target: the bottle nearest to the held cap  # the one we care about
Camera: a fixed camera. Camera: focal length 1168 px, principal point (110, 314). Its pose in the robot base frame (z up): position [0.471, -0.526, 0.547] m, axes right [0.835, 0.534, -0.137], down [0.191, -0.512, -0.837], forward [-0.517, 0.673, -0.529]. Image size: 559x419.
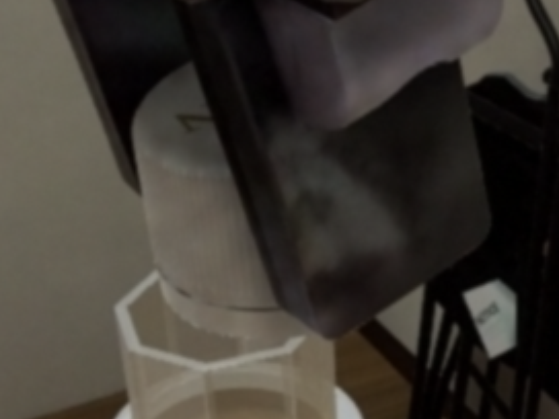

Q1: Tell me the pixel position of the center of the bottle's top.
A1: (219, 306)

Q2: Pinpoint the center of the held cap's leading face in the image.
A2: (292, 255)

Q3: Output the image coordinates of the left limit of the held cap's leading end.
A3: (160, 277)

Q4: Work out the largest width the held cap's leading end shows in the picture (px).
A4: 273 px

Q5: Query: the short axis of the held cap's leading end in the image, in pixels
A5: 152 px

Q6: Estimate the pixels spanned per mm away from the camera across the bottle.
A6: 4.5

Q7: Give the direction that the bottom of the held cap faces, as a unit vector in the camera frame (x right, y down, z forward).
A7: [0.23, 0.78, 0.57]

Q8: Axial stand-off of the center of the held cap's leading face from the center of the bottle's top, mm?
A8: 5.5 mm

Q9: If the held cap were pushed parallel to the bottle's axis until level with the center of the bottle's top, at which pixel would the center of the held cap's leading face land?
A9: (294, 296)

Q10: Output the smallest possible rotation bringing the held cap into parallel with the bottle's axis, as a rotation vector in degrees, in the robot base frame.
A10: [-6, 3, 0]

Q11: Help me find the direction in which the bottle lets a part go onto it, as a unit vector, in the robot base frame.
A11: [0.00, 0.00, -1.00]

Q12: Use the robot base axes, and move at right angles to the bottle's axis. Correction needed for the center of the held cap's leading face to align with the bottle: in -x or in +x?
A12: -x

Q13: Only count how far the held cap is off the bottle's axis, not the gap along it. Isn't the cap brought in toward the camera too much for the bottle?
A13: No

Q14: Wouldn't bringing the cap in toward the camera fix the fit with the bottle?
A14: Yes

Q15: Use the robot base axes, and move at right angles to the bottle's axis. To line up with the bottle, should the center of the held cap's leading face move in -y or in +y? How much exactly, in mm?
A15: -y, 5.1 mm

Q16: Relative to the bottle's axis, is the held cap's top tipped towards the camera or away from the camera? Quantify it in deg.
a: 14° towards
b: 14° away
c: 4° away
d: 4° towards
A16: d

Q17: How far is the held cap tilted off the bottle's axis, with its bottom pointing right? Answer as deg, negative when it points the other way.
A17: +5

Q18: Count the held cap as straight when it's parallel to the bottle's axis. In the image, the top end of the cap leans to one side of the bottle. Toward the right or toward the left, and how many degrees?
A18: Toward the left, 5°

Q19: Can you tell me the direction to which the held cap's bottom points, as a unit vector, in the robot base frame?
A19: [0.05, 0.11, -0.99]
